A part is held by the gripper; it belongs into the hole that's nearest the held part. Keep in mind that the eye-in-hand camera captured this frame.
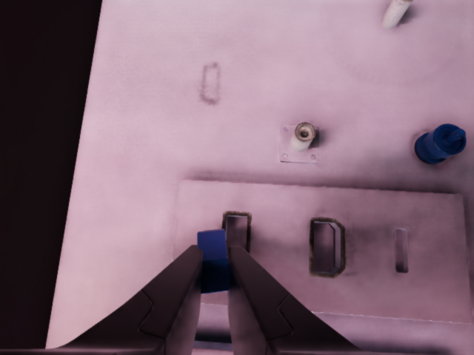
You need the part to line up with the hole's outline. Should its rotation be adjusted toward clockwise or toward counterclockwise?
It should be adjusted toward clockwise.

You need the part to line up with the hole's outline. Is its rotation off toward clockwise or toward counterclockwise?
It's off toward counterclockwise.

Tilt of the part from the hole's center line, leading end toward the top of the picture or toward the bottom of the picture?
Up

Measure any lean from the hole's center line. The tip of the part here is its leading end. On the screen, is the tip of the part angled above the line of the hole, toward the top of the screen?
Yes

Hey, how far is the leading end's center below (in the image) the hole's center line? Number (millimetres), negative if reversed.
4.8

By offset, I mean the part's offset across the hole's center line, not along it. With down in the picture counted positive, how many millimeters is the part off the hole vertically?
4.8 mm

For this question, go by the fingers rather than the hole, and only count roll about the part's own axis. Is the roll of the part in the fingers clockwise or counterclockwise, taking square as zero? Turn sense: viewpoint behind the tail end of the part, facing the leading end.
Counterclockwise
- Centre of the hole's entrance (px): (235, 240)
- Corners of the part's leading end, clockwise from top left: (203, 230), (220, 228), (224, 276), (207, 278)
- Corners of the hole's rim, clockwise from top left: (226, 214), (248, 215), (245, 268), (222, 266)
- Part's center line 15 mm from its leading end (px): (213, 265)
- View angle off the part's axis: 14.2°
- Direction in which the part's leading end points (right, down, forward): [-0.07, -0.02, 1.00]

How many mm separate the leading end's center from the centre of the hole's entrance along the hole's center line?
Unclear when looking along the axis: probably 0 to 11 mm. A look from the side would help.
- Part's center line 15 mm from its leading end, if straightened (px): (209, 254)
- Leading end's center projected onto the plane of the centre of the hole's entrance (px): (216, 253)
